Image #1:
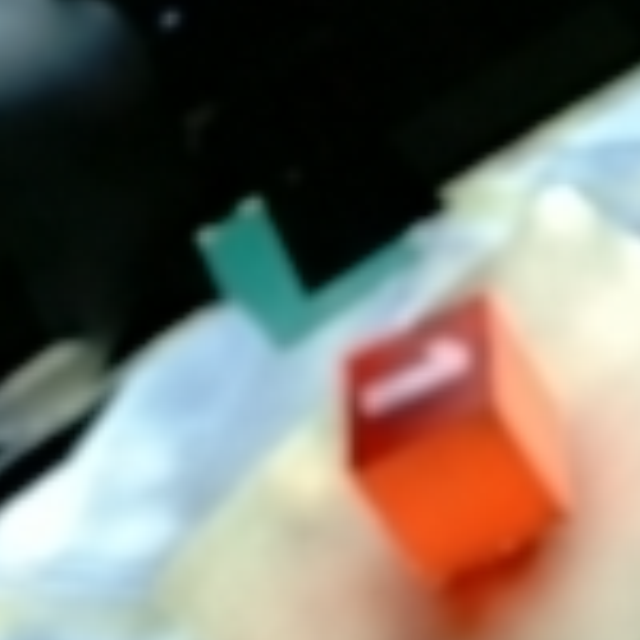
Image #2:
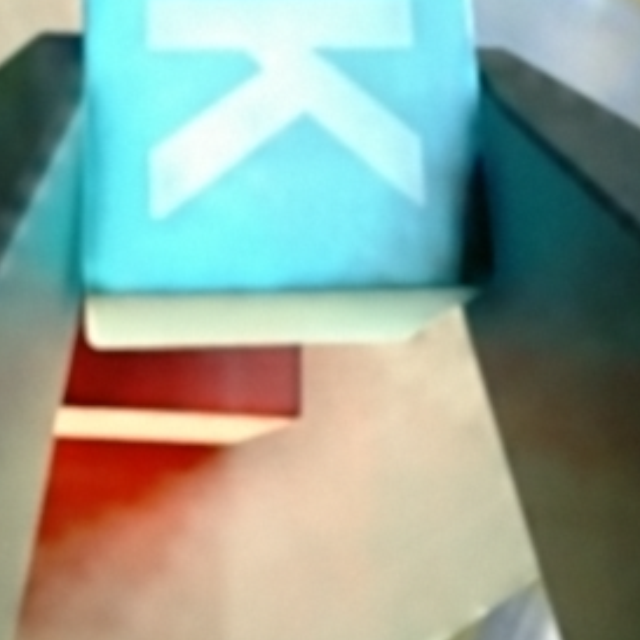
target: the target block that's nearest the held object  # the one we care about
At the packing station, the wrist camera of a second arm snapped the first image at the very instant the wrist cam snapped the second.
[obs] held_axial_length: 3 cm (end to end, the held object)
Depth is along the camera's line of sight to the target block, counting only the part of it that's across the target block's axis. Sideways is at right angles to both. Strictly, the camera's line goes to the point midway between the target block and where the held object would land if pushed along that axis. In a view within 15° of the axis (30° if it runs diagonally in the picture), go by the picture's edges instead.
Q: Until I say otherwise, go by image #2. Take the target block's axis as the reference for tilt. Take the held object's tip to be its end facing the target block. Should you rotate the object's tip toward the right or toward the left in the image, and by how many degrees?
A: Toward the left, 9°

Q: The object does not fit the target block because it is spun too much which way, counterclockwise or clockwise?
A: counterclockwise

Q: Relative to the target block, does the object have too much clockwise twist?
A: No.

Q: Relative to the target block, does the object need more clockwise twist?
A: Yes.

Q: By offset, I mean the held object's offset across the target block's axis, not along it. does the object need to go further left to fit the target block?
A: yes

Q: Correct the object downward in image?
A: Yes

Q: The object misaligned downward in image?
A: No

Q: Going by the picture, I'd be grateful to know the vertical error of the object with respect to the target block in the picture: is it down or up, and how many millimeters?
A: Up, 3 mm
